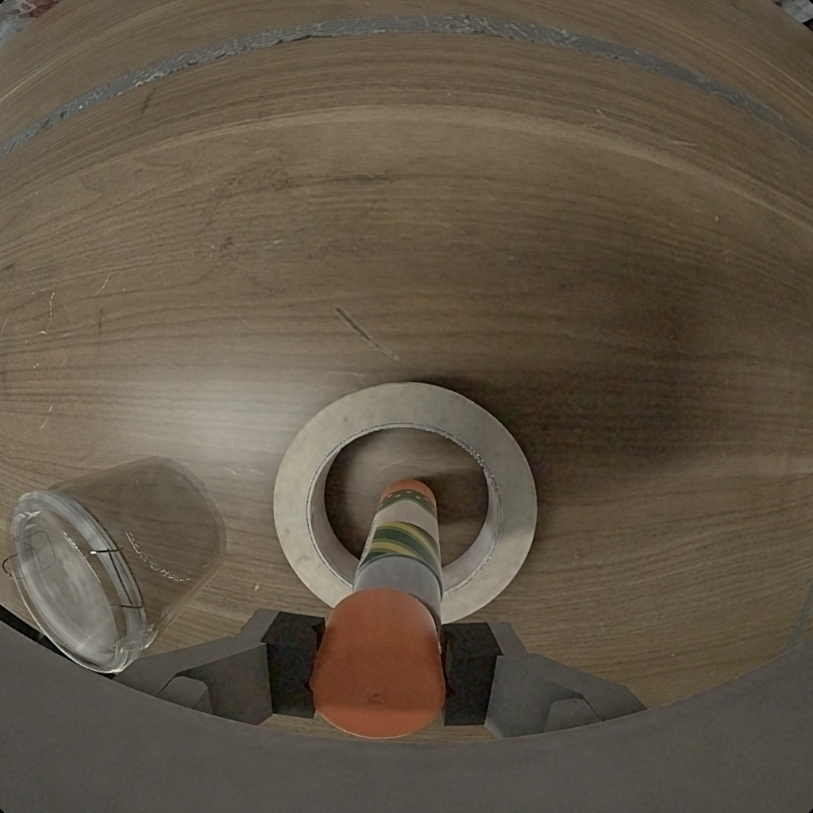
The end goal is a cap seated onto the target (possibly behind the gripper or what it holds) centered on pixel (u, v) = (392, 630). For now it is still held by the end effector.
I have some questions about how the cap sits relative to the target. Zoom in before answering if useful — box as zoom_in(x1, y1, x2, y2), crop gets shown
zoom_in(300, 540, 500, 740)
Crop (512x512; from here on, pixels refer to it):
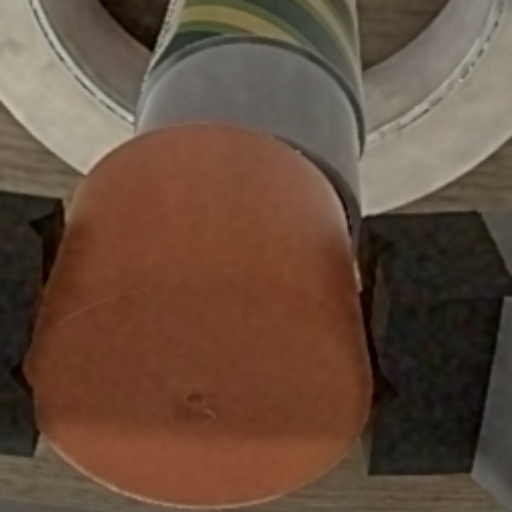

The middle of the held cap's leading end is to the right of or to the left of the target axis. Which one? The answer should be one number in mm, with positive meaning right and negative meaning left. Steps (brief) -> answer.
Leading end at [207, 241], target at [236, 233]
Gap along the axis ≈ 2.5 mm
Pushed straight on, it lands at [209, 226]
Its miss has a component of 27.8 px left
Scale that way ≈ 10.35 px/mm
Offset = 27.8 / 10.35 = 2.7 mm
Final answer: -2.7

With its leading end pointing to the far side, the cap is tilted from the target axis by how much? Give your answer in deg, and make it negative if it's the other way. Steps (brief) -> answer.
If it were straight, the cap would be seen about 39° from end-on
It's seen about 33° from end-on
Its tail end leans 39 - 33 = 6° to the near side, so its leading end points to the far side
Final answer: 6
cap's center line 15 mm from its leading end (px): [200, 334]
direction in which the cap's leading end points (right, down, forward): [-0.02, 0.00, 1.00]
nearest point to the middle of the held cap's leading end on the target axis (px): [234, 248]
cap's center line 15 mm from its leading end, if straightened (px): [189, 345]
